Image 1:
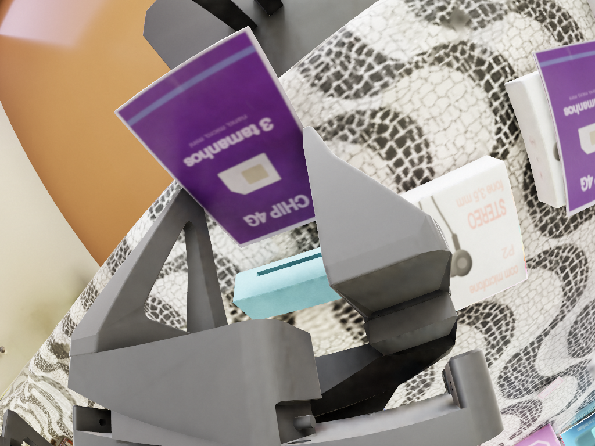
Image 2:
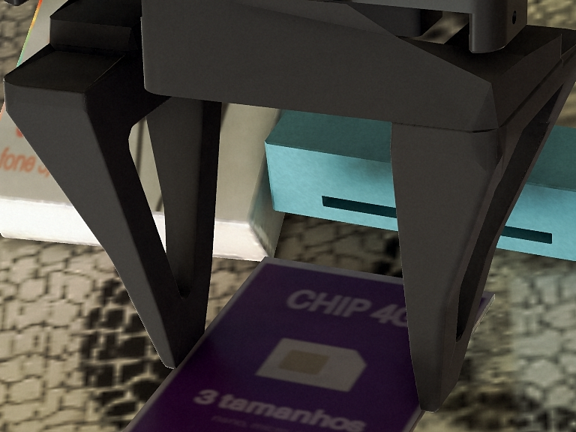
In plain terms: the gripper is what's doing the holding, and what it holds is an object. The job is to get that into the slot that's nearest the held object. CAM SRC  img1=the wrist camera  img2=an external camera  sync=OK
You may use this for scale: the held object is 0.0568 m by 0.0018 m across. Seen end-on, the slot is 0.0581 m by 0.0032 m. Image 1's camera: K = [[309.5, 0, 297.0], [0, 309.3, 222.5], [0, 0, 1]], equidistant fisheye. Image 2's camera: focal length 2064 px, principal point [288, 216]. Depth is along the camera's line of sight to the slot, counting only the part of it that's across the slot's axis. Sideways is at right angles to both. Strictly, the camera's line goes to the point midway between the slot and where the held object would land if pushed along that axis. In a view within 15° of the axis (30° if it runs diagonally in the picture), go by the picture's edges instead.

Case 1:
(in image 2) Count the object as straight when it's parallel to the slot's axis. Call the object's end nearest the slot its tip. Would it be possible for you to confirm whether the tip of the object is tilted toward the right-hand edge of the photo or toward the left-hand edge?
It is tilted toward the right-hand edge.
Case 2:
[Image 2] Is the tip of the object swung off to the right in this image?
Yes.
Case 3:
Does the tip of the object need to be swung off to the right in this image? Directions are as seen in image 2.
No.
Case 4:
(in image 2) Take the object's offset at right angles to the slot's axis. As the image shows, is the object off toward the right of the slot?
No
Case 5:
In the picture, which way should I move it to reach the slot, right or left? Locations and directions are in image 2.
right
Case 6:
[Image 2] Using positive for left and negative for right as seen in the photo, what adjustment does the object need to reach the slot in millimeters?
-4.6 mm
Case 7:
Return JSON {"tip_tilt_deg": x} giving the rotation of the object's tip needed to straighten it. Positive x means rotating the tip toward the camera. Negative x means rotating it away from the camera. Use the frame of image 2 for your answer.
{"tip_tilt_deg": 6}
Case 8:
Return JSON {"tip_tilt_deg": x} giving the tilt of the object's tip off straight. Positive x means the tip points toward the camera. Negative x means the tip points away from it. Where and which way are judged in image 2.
{"tip_tilt_deg": -6}
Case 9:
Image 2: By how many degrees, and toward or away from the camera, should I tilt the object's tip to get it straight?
6 degrees, toward the camera.
